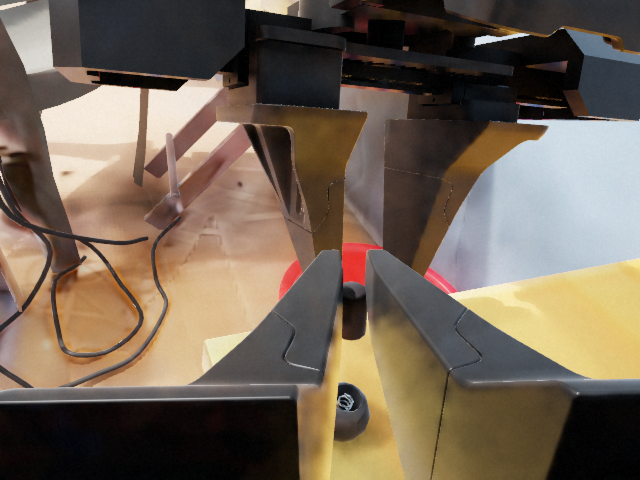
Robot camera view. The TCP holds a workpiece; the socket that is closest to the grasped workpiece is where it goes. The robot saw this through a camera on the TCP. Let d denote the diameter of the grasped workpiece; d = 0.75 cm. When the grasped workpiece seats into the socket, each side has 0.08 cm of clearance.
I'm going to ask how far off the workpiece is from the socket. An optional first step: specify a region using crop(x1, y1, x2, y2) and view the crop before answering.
crop(160, 200, 440, 480)
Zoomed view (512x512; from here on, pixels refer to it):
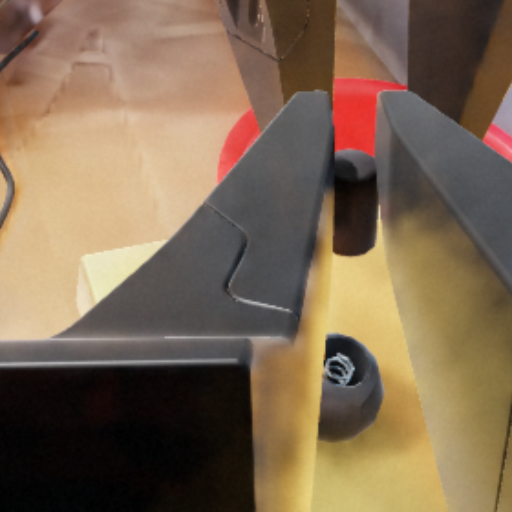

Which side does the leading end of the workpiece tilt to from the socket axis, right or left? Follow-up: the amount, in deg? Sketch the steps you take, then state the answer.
Leading end at [348, 240]
10 mm back along its center line: [350, 180]
If it were straight, that would be at [367, 188]
The difference has a component of 18.1 px left
At about 7.67 px/mm, that's 18.1 / 7.67 = 2.4 mm
Its tail end leans asin(2.4 / 10) = 14° that way, so its leading end points right
Answer: Right, 14°

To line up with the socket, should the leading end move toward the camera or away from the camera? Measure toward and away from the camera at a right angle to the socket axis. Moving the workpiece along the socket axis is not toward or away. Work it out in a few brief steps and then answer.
Leading end at [348, 240], socket at [342, 361]
Gap along the axis ≈ 35.7 mm
Pushed straight in, it lands at [295, 390]
Its miss has a component of 45.0 px toward the camera
Scale that way ≈ 5.09 px/mm
Offset = 45.0 / 5.09 = 8.8 mm
Answer: Away

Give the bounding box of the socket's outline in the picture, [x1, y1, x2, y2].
[316, 338, 368, 385]

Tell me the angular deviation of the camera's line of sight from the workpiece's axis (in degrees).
51°

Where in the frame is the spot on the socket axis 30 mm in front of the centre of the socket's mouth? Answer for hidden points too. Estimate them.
[389, 240]

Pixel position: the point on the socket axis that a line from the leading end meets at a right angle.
[400, 214]

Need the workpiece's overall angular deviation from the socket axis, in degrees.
14°
